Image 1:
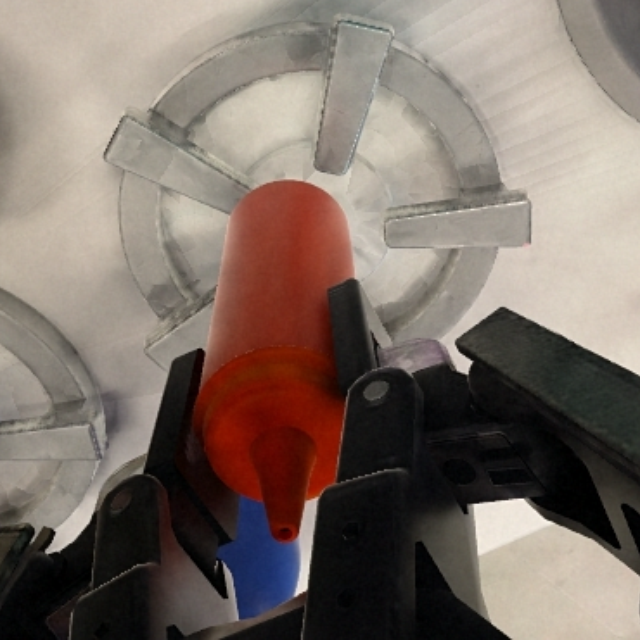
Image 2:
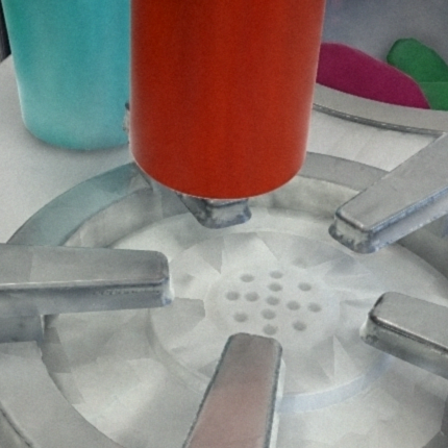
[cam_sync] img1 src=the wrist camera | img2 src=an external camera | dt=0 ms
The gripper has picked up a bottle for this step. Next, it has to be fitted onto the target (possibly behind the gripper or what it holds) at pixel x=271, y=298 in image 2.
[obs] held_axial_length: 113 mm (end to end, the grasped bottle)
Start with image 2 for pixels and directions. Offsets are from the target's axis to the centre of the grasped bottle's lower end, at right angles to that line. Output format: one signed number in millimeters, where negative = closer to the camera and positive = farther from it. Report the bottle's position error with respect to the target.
4
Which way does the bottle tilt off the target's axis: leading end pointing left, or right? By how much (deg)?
Left, 1°
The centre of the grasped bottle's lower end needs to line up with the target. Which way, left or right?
Right
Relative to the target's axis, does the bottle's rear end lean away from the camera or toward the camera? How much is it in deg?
Toward, 1°
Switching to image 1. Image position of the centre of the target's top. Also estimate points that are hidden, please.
[311, 227]
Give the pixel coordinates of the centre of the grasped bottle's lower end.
[287, 235]
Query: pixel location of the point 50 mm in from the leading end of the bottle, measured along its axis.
[286, 327]
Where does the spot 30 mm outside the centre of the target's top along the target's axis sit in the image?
[313, 266]
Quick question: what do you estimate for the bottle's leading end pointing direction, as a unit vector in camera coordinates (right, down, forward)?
[-0.03, -0.42, 0.91]
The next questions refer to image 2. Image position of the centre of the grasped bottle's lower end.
[217, 150]
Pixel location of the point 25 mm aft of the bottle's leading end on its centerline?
[225, 32]
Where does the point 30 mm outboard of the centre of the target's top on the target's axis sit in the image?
[283, 185]
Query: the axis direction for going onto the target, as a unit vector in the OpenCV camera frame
[-0.05, 0.69, 0.72]
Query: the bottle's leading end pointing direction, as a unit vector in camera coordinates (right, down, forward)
[-0.07, 0.68, 0.73]
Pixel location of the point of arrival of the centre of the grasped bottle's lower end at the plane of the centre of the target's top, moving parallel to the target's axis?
[211, 281]
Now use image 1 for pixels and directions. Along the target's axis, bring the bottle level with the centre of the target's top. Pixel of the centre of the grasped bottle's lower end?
[289, 193]
